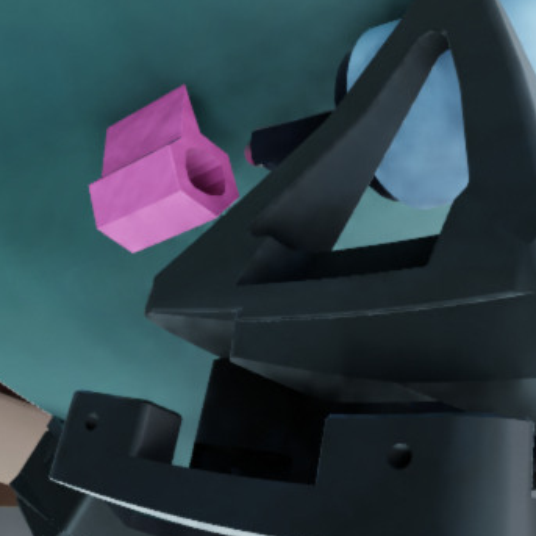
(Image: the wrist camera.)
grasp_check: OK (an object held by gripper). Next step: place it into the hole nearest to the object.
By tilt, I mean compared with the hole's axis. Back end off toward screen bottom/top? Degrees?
Toward screen bottom, 11°
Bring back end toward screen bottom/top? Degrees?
Toward screen top, 11°
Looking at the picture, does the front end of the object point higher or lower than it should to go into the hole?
higher
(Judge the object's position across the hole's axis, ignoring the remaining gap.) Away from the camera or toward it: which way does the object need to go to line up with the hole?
toward
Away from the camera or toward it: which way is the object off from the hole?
away
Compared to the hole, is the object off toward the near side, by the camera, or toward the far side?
Toward the far side, 9.8 mm.
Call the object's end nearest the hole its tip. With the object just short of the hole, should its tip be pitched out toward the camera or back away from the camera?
Out toward the camera
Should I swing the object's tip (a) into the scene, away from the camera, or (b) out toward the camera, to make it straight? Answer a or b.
b
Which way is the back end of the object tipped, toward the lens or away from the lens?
Toward the lens
